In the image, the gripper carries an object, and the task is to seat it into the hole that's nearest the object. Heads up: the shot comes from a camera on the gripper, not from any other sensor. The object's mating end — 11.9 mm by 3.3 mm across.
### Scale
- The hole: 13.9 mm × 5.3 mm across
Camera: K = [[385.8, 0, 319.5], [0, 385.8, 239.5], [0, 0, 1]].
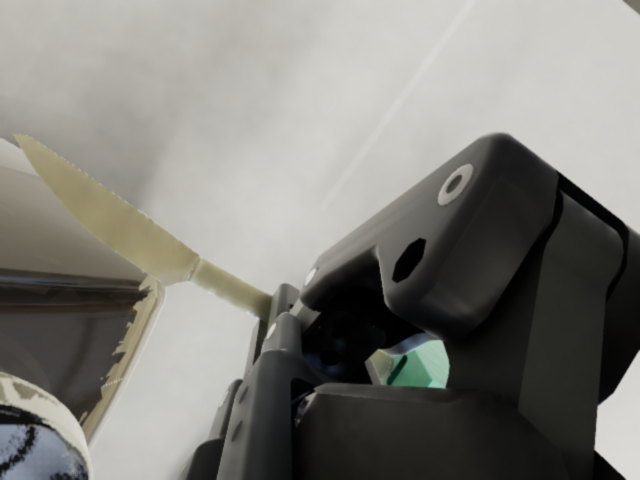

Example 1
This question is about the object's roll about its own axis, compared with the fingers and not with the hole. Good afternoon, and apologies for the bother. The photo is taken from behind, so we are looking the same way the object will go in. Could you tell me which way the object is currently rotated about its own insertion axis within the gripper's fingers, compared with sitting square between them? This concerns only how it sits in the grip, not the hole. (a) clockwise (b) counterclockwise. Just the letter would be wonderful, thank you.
b
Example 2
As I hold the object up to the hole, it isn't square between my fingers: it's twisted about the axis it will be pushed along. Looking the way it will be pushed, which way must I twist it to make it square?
Clockwise
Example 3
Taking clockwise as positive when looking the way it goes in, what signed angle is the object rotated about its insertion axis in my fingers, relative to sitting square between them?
-13.0°
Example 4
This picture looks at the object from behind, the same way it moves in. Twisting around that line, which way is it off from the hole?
Counterclockwise.
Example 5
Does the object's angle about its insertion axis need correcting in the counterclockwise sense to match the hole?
No.
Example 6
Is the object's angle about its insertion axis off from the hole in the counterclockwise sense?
Yes.
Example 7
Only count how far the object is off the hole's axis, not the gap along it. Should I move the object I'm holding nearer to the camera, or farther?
I should move it nearer.
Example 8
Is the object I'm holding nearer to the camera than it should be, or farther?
It's farther than it should be.
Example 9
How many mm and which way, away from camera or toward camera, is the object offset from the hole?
2 mm away from the camera.
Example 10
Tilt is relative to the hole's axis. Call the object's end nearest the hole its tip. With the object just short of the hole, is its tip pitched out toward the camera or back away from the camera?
Back away from the camera
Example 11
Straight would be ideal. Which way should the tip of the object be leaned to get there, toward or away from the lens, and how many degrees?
Toward the lens, 6.6°
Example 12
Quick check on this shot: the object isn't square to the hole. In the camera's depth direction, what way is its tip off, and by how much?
Away from the camera, 6.6°
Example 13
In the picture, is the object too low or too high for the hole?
It's too low in the picture.
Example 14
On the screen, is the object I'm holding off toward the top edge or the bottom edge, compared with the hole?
bottom
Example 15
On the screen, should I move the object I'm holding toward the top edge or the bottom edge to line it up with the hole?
top
